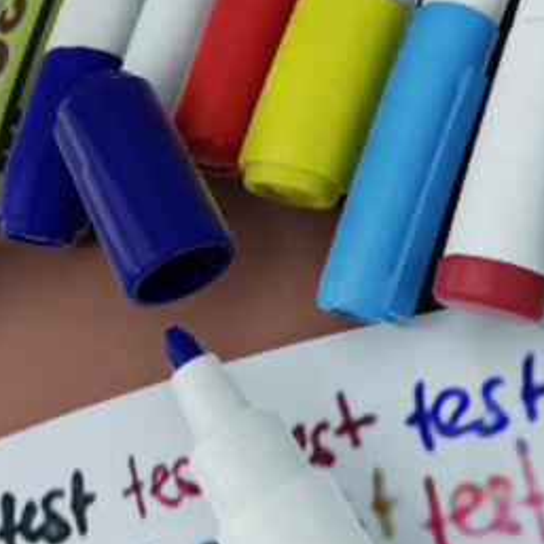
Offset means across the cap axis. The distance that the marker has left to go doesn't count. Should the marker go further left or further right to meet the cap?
right
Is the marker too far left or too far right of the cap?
left
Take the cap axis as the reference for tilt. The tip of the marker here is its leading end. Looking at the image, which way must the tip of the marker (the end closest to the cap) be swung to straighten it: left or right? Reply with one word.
right
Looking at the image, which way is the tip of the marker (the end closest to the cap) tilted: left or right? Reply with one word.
left
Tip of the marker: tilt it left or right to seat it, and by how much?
Right by 3.5°
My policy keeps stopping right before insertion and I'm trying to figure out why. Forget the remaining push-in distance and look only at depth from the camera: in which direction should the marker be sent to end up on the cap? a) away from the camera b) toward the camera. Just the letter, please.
a
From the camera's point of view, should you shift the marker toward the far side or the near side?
The far side
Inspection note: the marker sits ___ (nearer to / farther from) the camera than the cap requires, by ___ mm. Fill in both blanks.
Nearer to, 8 mm
